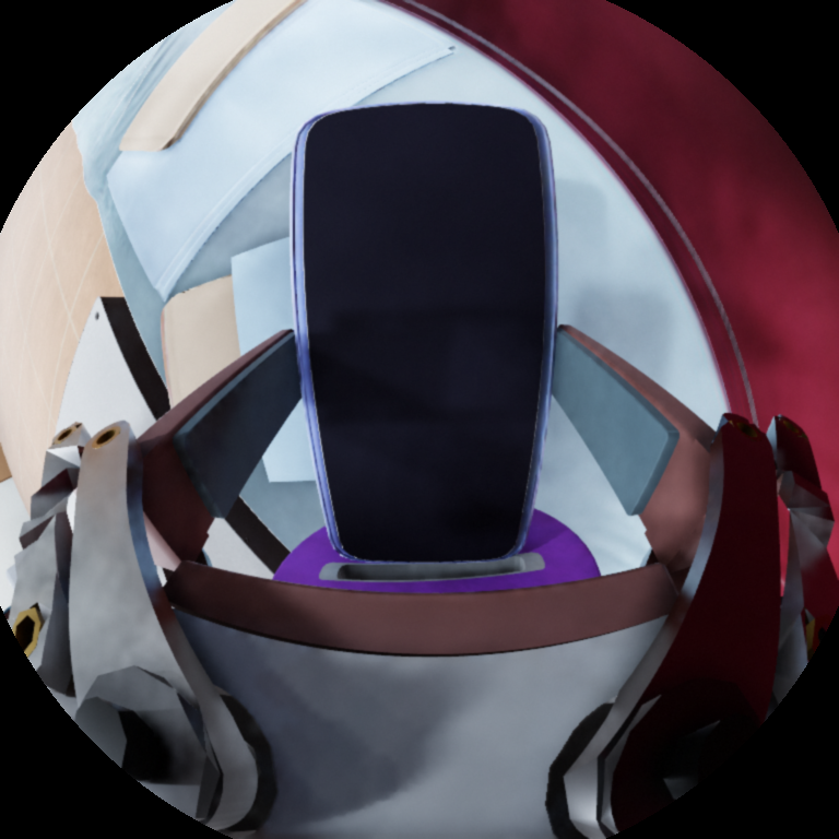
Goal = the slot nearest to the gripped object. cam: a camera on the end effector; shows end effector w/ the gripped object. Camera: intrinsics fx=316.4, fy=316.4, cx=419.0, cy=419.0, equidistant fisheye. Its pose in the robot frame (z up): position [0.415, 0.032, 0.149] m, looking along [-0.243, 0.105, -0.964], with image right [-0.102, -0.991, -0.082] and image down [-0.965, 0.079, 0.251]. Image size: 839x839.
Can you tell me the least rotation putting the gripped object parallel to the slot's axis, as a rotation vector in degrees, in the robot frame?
[0, 7, 5]

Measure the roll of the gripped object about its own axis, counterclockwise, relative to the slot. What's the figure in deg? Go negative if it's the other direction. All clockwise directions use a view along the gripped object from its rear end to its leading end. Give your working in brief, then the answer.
Across its leading end, its midline runs from (349, 555) to (507, 555)
Matched to the slot, that would run from (350, 554) to (507, 556)
So it's rolled about 1° counterclockwise
Final answer: 1

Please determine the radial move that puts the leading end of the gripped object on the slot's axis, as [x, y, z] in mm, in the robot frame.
[0.0, -0.1, 2.2]

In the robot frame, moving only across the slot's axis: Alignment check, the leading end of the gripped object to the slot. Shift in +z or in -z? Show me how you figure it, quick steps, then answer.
Move right ≈ -0.2 mm, along [0.00, -0.99, -0.13]
Move away from the camera ≈ -2.2 mm, along [0.00, 0.13, -0.99]
z: -0.2 × -0.13 + -2.2 × -0.99 = 2.2 mm
Final answer: +z

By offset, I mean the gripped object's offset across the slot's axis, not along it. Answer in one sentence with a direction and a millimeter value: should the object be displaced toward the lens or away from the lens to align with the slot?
It should be displaced 2.2 mm toward the lens.

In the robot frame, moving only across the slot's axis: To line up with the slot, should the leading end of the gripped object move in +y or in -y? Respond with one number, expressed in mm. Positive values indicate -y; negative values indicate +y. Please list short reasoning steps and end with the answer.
Move right ≈ -0.2 mm, along [0.00, -0.99, -0.13]
Move away from the camera ≈ -2.2 mm, along [0.00, 0.13, -0.99]
y: -0.2 × -0.99 + -2.2 × 0.13 = -0.1 mm
Final answer: 0.1

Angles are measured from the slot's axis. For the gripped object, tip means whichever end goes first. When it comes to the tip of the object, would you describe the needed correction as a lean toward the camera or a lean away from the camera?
Toward

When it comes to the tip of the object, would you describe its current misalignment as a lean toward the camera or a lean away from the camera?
Away

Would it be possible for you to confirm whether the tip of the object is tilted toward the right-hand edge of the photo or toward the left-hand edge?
It is tilted toward the left-hand edge.

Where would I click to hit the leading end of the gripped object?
(428, 558)

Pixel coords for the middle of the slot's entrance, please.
(429, 571)

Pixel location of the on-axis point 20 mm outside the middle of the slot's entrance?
(424, 532)

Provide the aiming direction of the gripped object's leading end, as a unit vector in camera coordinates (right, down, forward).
[0.02, 0.93, 0.36]

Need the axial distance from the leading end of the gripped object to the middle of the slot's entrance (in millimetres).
5.4 mm

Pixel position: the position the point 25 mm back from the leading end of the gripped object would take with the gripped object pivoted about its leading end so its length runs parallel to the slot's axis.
(422, 506)

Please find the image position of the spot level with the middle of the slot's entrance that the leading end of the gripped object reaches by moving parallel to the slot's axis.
(429, 567)
